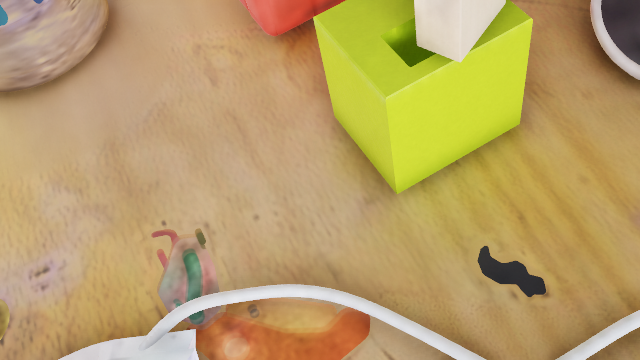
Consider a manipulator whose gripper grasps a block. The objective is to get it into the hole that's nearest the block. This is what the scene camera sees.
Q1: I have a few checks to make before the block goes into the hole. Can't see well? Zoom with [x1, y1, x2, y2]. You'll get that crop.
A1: [300, 0, 590, 290]
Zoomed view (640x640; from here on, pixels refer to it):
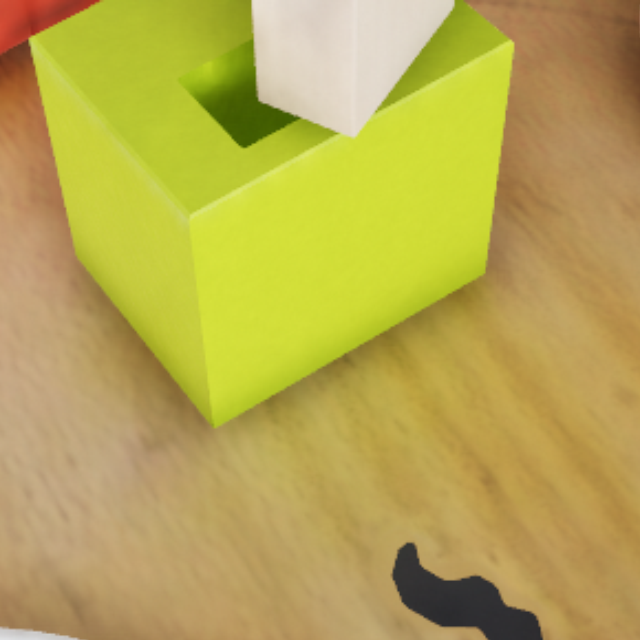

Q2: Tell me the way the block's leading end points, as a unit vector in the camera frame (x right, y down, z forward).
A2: [0.16, 0.54, 0.83]

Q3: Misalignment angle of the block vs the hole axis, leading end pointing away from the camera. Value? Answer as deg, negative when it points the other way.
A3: +1.4

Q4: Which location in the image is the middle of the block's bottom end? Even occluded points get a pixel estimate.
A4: (356, 54)

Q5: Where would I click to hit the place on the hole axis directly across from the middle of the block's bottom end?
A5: (297, 63)

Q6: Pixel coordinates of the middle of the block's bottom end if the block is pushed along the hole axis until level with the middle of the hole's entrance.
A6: (356, 57)

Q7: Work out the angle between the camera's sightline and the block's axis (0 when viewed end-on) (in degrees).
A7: 45.0 degrees

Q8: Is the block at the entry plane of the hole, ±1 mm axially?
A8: yes

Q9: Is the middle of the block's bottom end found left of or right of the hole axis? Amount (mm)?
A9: right, 7.2 mm

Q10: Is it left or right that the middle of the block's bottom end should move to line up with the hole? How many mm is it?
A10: left, 7.2 mm

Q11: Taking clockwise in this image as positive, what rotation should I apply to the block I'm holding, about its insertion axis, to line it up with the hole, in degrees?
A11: +24.4°

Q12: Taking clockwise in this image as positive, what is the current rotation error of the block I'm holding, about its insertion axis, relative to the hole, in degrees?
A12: -24.4°

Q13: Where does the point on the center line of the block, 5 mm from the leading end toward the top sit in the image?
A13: (356, 24)

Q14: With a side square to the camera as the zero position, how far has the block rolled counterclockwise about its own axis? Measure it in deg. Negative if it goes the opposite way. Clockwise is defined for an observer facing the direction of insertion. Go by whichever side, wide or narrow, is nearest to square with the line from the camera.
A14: -29.4

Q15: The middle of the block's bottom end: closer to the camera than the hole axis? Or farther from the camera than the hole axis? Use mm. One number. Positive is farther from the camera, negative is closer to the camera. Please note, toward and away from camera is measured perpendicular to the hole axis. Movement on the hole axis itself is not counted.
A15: +1.1

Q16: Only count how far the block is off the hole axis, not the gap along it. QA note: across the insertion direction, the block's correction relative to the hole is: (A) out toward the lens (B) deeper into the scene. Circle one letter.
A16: A

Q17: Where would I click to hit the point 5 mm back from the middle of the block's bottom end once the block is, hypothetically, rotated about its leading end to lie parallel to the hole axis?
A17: (356, 24)
